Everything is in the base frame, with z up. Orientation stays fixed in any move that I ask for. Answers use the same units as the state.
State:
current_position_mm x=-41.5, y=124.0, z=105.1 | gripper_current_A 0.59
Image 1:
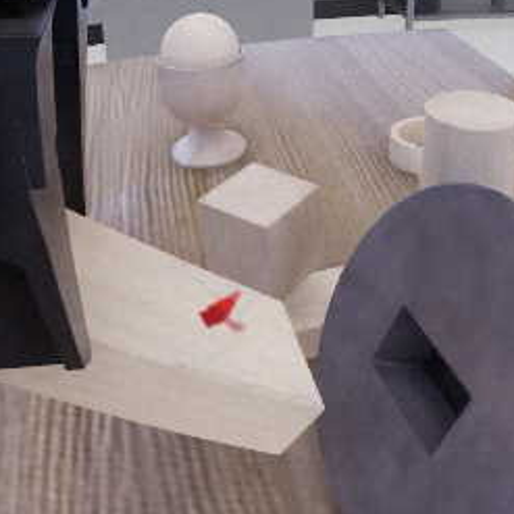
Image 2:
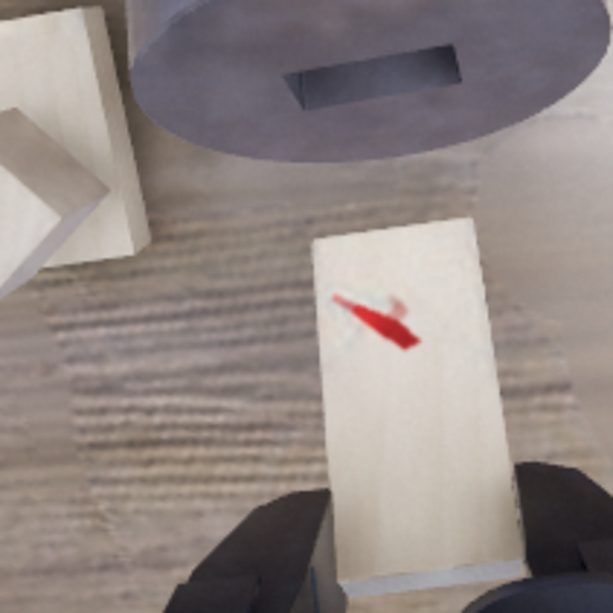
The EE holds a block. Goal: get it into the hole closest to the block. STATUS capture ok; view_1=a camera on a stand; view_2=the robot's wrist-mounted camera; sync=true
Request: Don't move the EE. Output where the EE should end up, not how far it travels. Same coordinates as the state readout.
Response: x=-41.5, y=124.0, z=105.1
